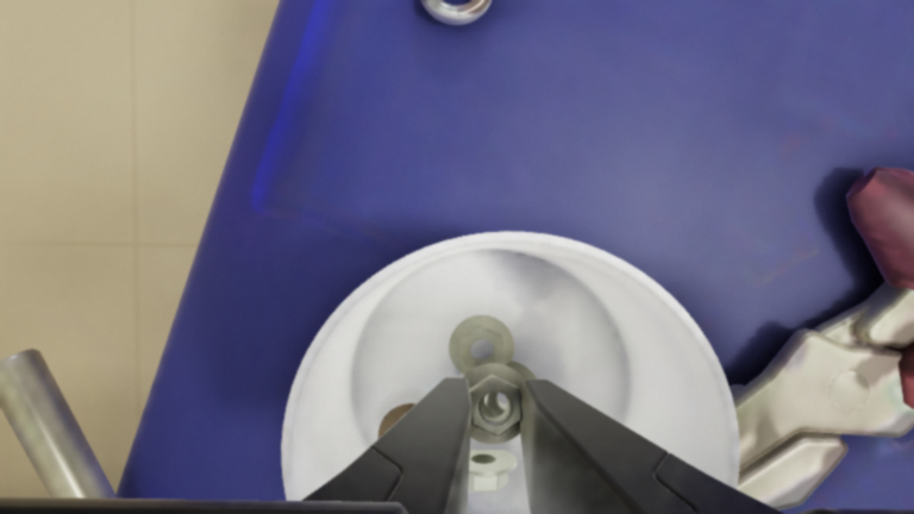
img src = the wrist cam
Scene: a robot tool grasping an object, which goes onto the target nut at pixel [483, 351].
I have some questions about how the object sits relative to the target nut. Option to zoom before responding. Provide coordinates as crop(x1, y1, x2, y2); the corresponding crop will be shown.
crop(400, 280, 600, 480)
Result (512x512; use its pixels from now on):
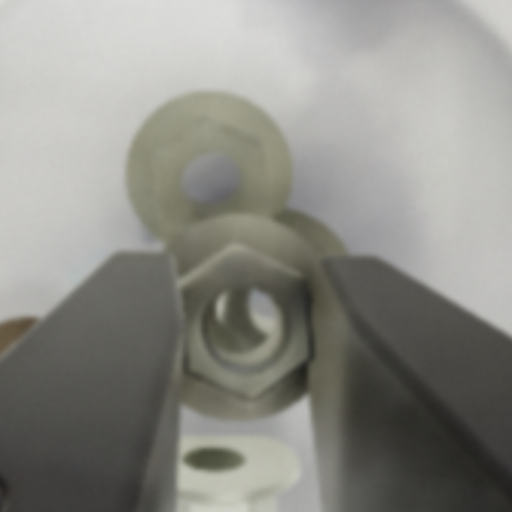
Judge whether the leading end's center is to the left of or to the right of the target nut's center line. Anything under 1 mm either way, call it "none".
none
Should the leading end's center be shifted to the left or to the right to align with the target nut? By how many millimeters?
0.5 mm left
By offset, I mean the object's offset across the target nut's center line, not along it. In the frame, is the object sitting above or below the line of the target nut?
Below
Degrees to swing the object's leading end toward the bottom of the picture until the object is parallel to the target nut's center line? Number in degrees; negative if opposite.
-9
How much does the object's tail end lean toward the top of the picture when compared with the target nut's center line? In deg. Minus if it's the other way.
9
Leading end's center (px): [237, 315]
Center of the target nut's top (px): [213, 185]
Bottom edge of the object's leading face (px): [238, 419]
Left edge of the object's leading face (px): [135, 316]
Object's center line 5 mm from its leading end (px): [244, 325]
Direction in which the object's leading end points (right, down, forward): [-0.03, 0.10, 0.99]
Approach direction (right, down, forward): [-0.02, -0.06, 1.00]
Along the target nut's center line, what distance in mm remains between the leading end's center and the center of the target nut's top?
Unclear when looking along the axis: probably 11 to 25 mm. A side view would help.
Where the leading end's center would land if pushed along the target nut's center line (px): [219, 249]
